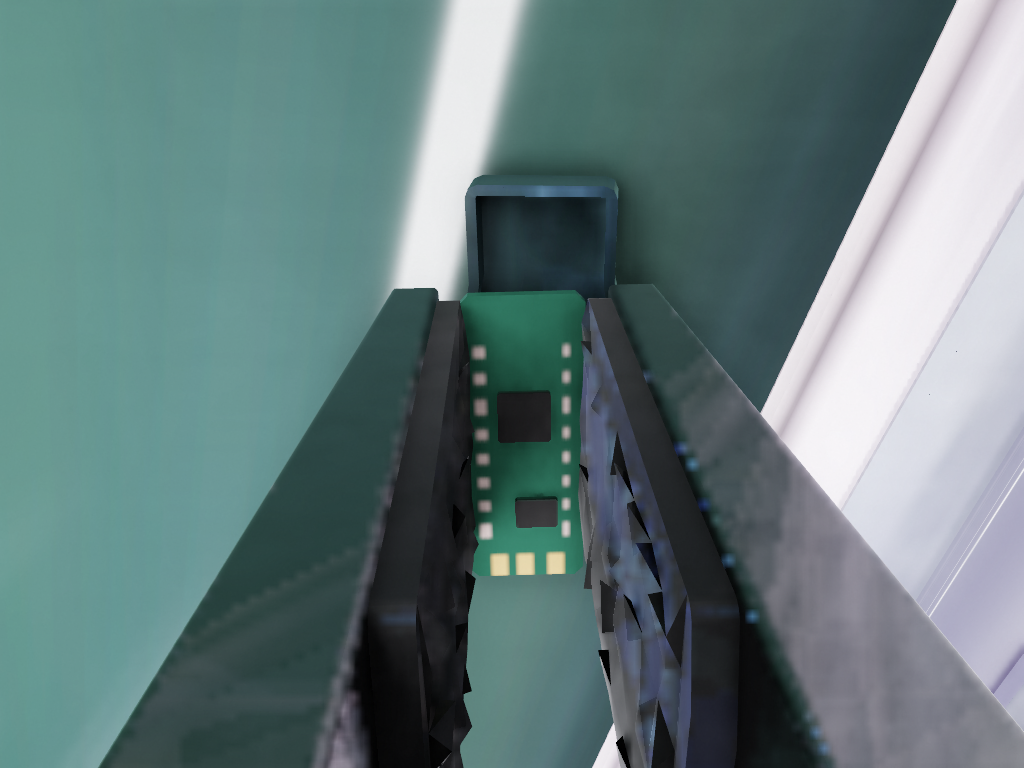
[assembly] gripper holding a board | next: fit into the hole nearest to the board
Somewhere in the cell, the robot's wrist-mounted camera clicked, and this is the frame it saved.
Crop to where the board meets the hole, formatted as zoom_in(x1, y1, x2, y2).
zoom_in(260, 80, 870, 690)
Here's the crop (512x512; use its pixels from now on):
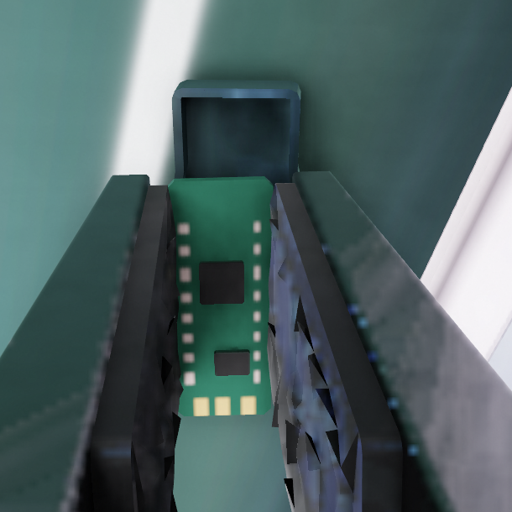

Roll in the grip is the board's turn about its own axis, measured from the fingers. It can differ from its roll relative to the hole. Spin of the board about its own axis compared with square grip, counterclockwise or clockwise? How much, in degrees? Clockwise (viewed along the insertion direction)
0°

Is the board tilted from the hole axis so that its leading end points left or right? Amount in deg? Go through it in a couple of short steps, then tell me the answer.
Leading end at (221, 301)
10 mm back along its center line: (224, 345)
If it were straight, that would be at (209, 354)
The difference has a component of 12.6 px right
At about 10.11 px/mm, that's 12.6 / 10.11 = 1.2 mm
Its tail end leans asin(1.2 / 10) = 7° that way, so its leading end points left
So: Left, 7°

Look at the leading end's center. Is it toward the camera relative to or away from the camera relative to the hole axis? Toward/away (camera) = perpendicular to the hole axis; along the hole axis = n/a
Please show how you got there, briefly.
Leading end at (221, 301), hole at (236, 217)
Gap along the axis ≈ 14.8 mm
Pushed straight in, it lands at (235, 241)
Its miss has a component of 23.4 px away from the camera
Scale that way ≈ 6.95 px/mm
Offset = 23.4 / 6.95 = 3.4 mm
So: Away

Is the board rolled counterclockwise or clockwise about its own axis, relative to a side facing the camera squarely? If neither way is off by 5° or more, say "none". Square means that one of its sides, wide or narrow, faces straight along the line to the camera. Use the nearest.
none

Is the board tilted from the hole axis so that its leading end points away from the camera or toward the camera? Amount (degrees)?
Away, 8°
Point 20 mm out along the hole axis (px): (216, 299)
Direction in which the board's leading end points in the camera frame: [-0.01, -0.38, 0.93]
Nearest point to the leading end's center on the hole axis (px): (222, 274)
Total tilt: 11°
